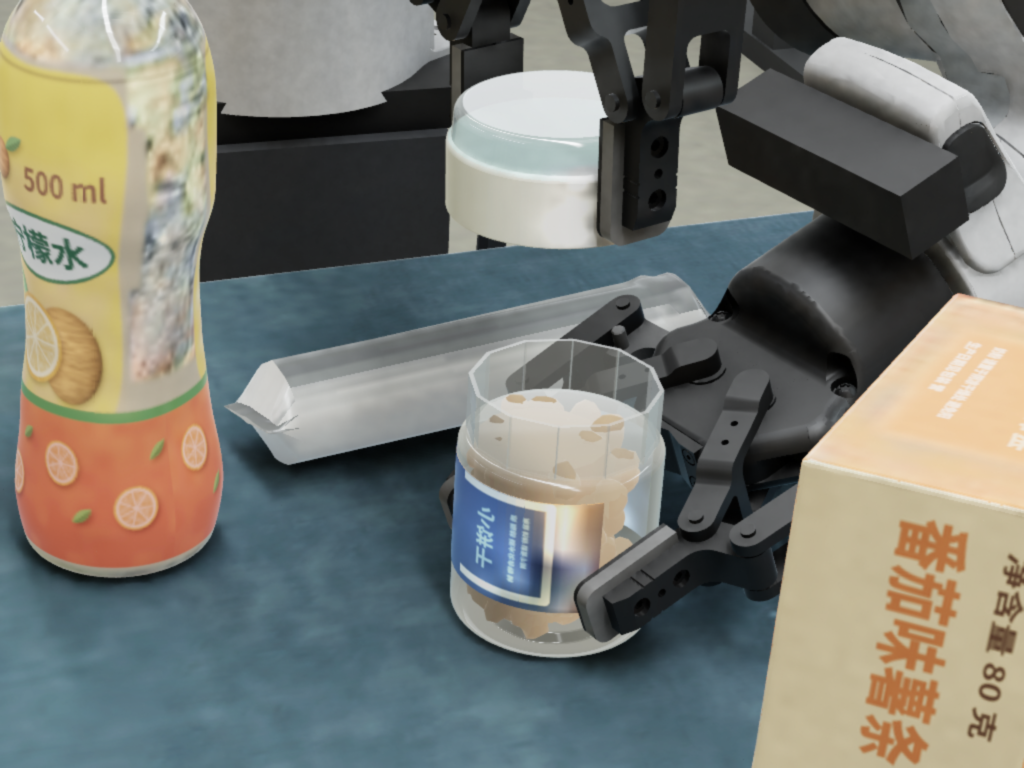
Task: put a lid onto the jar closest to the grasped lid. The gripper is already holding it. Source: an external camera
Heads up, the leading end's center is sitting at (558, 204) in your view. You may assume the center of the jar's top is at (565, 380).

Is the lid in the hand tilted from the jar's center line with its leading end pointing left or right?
Right

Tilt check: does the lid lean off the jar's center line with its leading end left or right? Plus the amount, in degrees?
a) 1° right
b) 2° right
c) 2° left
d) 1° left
b

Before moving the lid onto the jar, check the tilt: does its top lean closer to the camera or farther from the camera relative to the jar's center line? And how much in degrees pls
1° farther

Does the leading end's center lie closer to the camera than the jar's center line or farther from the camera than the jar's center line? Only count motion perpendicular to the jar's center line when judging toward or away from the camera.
Closer

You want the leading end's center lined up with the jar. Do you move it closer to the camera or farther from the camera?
Farther

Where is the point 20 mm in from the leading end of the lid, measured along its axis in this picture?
(560, 142)

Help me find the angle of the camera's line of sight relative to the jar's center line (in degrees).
63

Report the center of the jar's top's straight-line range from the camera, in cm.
79.1 cm

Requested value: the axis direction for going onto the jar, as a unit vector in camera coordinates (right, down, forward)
[-0.04, 0.89, 0.46]

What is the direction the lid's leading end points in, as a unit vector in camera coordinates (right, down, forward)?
[-0.02, 0.90, 0.44]

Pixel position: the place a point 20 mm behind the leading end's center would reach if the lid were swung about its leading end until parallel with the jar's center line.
(561, 142)

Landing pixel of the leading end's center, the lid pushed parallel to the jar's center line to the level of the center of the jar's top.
(548, 384)
